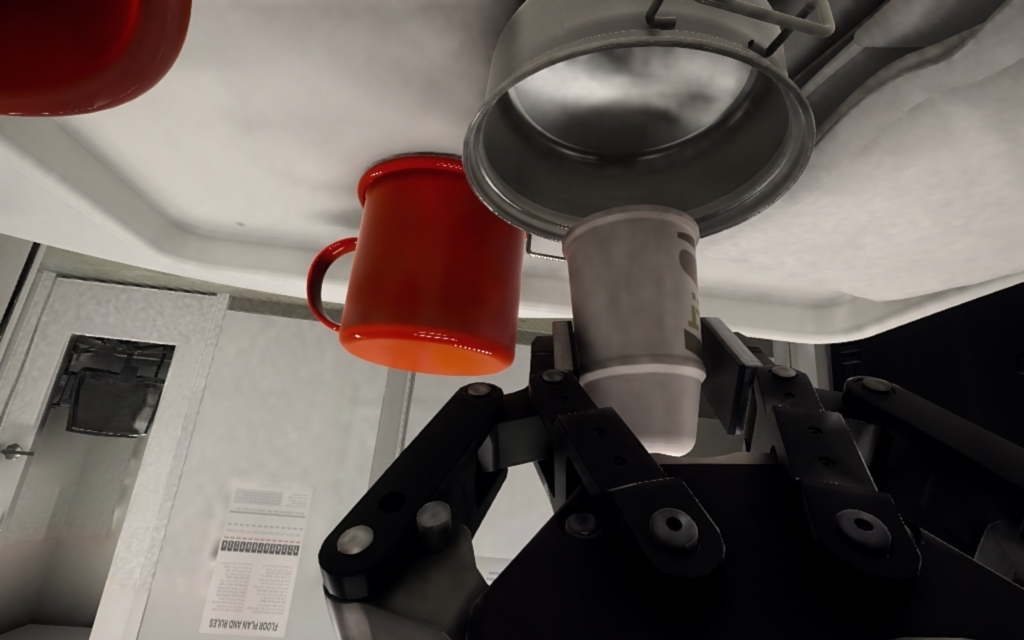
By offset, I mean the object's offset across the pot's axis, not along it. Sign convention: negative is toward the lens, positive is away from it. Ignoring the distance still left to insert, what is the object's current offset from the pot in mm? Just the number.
25
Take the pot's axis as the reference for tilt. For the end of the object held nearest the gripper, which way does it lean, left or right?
right
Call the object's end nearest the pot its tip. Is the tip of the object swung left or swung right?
It's swung left.
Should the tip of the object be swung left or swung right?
It should be swung right.
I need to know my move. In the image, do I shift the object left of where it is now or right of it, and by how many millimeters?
Left of it, 2 mm
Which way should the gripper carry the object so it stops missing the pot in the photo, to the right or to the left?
It should carry it to the left.
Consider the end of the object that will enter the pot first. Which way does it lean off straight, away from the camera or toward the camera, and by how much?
Away from the camera, 1.9°
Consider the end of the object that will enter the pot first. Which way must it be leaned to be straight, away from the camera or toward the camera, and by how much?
Toward the camera, 1.9°
